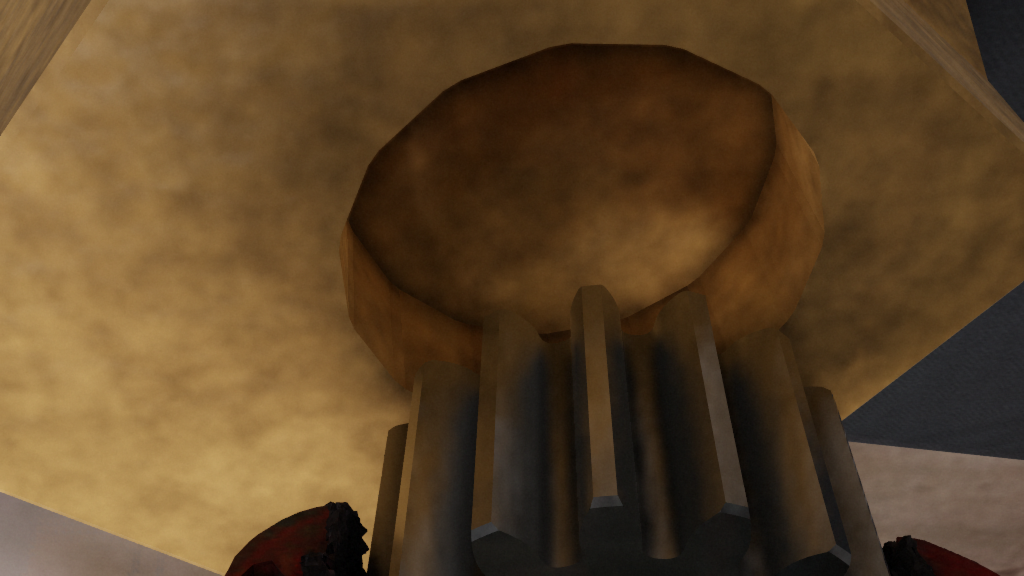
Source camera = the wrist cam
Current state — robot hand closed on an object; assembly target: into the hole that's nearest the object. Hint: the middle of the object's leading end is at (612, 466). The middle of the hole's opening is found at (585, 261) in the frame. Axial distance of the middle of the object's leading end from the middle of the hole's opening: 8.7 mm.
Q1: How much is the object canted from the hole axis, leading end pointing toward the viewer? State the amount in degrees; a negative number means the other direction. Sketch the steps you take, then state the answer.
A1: If it were straight, the object would be seen about 49° from end-on
It's seen about 44° from end-on
Its rear end leans 49 - 44 = 5° toward the viewer, so its leading end points away from the viewer
=> -5

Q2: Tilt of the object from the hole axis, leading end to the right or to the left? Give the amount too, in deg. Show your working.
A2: Leading end at (612, 466)
10 mm back along its center line: (618, 546)
If it were straight, that would be at (633, 551)
The difference has a component of 12.7 px to the left
At about 11.46 px/mm, that's 12.7 / 11.46 = 1.1 mm
Its rear end leans asin(1.1 / 10) = 6° that way, so its leading end points to the right
=> Right, 6°

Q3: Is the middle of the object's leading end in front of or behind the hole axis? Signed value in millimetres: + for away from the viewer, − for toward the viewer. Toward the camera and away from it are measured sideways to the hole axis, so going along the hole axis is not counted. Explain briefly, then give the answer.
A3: Leading end at (612, 466), hole at (585, 261)
Gap along the axis ≈ 8.7 mm
Pushed straight in, it lands at (596, 401)
Its miss has a component of 137.3 px away from the viewer
Scale that way ≈ 7.73 px/mm
Offset = 137.3 / 7.73 = 17.8 mm
=> 17.8
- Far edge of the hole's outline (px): (625, 423)
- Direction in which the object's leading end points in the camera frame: [0.02, -0.58, 0.82]
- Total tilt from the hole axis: 9°
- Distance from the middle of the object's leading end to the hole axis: 17.9 mm
